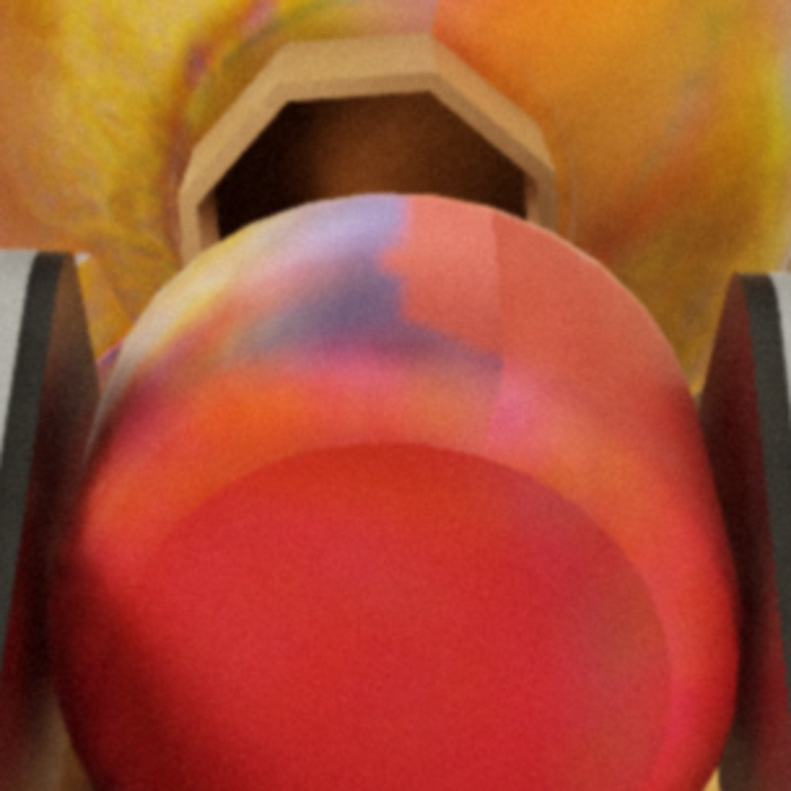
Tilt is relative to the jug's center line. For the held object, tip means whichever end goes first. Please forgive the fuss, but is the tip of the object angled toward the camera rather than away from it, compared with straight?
Yes
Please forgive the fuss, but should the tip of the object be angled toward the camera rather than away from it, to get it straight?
No
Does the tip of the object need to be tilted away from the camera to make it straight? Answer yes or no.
yes
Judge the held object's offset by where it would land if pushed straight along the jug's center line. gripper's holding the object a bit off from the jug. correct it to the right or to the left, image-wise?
to the left
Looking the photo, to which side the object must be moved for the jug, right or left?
Left
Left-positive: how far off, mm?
-1.5 mm
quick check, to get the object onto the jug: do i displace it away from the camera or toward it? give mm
toward the camera, 2.4 mm
